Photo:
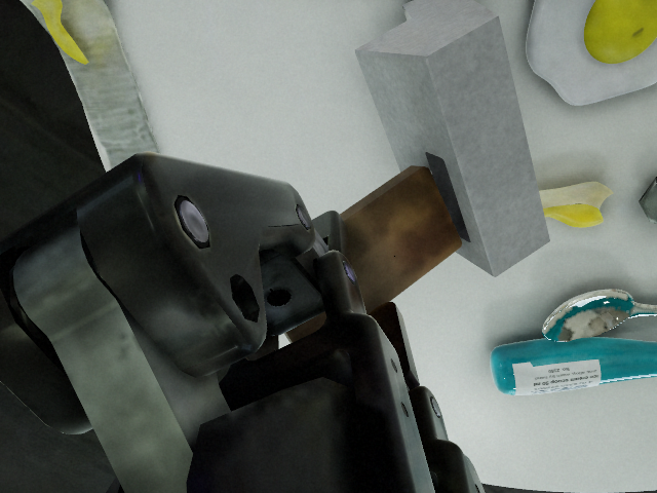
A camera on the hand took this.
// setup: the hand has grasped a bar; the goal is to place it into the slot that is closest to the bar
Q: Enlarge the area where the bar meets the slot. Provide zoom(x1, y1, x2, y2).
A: zoom(320, 110, 540, 330)
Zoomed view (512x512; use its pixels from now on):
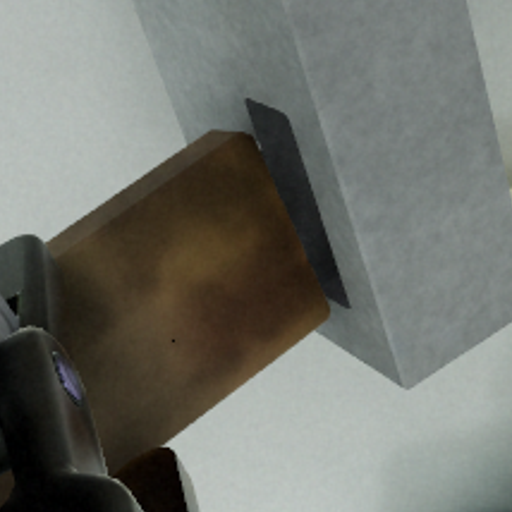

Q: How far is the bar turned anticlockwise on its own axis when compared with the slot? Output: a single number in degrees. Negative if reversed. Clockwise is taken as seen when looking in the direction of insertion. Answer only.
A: 9

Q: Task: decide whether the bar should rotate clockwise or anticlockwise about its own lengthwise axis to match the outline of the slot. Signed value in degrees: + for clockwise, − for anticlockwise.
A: 9

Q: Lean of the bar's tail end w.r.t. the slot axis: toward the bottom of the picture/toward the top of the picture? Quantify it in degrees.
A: down, 4 degrees

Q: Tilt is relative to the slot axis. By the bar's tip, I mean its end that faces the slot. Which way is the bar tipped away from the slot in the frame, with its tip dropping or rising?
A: rising

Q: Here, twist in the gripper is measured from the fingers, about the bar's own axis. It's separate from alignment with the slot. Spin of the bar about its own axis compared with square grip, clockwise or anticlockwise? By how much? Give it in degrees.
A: clockwise, 1 degree

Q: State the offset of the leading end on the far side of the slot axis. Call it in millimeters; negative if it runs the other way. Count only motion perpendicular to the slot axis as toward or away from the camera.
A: 4

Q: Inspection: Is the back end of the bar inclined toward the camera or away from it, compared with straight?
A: The back end is inclined 6° toward the camera.

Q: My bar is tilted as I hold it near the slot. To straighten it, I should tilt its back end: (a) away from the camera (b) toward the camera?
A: a
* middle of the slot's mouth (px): [298, 206]
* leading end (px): [276, 221]
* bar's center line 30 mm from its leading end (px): [118, 335]
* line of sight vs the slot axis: 68 degrees
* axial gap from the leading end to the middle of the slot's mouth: 2 mm
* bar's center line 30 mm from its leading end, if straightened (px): [106, 326]
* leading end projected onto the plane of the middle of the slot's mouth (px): [289, 213]
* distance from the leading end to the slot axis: 4 mm
